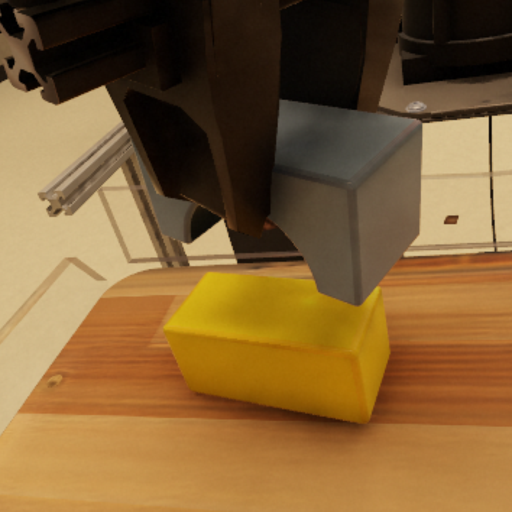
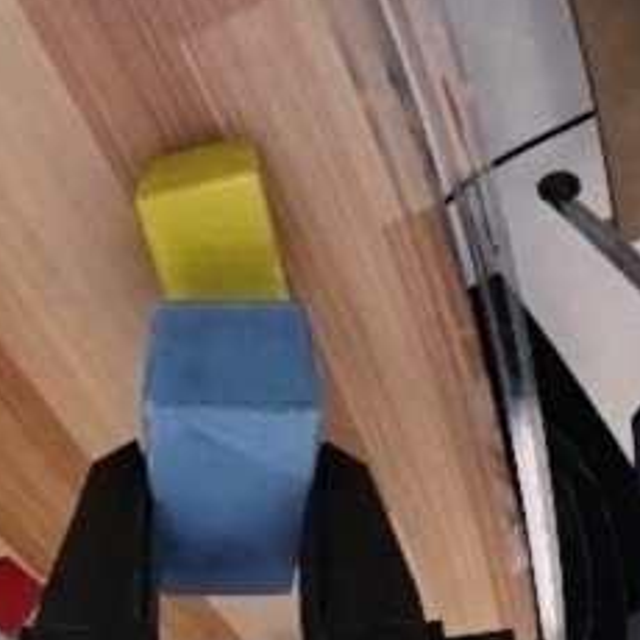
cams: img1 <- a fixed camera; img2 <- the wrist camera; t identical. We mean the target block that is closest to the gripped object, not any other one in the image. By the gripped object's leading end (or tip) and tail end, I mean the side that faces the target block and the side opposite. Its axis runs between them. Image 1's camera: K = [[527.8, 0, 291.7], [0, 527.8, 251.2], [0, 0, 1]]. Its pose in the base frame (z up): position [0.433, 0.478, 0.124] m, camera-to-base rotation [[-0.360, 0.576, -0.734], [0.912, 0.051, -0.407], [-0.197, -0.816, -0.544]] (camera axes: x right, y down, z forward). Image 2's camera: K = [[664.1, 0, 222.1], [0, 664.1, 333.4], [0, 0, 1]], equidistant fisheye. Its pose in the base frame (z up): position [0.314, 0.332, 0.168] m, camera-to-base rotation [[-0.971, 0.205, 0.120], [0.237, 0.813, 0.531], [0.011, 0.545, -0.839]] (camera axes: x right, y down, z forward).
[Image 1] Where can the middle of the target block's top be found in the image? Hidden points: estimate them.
(269, 305)
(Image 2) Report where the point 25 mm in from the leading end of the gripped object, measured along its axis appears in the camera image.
(229, 502)
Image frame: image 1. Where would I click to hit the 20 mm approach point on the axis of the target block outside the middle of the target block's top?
(253, 249)
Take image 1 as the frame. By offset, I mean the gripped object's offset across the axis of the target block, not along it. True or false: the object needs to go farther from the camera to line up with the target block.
True
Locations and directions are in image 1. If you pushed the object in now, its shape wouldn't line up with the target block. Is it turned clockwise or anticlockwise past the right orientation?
It's turned clockwise past it.
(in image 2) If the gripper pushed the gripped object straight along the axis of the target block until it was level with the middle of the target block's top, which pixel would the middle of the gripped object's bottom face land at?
(225, 341)
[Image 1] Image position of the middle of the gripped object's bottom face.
(284, 235)
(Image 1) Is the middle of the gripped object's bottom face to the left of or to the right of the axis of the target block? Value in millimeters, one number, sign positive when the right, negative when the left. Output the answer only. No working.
+8.7
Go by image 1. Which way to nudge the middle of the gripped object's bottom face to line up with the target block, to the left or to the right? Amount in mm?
Left, 8.7 mm
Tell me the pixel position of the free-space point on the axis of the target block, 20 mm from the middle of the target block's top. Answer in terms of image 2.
(227, 345)
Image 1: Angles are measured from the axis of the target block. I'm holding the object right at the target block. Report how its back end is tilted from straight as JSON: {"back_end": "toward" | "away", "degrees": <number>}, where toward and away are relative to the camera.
{"back_end": "toward", "degrees": 4}
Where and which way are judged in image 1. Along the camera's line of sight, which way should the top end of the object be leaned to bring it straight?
Away from the camera
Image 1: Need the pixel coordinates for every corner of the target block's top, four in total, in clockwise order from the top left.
(205, 269), (382, 282), (355, 354), (158, 327)
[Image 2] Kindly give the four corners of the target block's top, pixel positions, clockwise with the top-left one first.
(131, 199), (258, 168), (306, 383), (200, 404)
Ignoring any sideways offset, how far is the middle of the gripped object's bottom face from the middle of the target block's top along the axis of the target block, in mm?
27.0 mm
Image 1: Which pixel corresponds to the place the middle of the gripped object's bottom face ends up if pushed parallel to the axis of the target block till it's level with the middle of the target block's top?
(304, 316)
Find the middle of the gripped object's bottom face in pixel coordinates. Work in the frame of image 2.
(227, 410)
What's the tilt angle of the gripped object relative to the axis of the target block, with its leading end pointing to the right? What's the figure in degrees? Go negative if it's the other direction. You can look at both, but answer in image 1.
-4
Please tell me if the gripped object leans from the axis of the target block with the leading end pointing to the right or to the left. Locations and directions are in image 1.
Left
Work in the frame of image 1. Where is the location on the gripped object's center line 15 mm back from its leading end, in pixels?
(275, 183)
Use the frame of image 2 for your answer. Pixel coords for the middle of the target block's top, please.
(226, 298)
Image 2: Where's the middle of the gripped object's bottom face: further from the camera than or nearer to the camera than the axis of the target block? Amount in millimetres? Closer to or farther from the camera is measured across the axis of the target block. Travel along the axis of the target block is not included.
Further, 12.5 mm
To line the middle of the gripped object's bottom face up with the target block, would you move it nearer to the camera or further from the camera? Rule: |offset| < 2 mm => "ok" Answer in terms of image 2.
Nearer
